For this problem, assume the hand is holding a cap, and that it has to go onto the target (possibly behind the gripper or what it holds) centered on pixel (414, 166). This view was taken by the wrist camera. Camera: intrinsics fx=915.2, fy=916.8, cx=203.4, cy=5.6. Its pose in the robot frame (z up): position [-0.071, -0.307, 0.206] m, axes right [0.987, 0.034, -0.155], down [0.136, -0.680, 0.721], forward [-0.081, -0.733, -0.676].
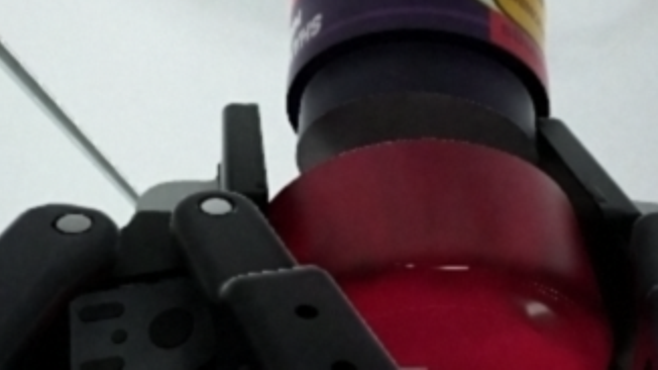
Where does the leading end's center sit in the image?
x=410, y=249

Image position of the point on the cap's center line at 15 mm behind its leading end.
x=425, y=334

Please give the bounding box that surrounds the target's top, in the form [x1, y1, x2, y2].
[297, 93, 537, 228]

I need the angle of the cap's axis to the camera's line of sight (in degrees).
53.0

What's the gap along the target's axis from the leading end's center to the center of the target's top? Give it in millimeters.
19.7 mm

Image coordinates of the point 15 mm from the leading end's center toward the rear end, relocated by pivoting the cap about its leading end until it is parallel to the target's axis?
x=410, y=341

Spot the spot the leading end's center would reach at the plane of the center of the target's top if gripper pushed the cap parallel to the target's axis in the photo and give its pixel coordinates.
x=410, y=147

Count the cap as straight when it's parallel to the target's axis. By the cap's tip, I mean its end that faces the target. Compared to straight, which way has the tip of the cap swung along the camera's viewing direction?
Away from the camera

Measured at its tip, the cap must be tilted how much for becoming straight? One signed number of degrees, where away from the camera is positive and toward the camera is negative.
-8.1°

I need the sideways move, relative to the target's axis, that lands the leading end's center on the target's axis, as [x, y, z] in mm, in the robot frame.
[1.7, -5.7, 0.0]

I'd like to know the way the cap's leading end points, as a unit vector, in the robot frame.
[-0.11, -0.16, -0.98]

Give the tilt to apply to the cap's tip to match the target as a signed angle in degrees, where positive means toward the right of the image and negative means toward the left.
+7.9°

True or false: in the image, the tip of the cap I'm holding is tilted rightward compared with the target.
False

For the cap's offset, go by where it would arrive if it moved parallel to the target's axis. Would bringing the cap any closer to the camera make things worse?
Yes

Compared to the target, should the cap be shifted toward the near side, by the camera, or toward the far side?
Toward the far side, 5.9 mm.

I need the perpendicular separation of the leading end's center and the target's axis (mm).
5.9
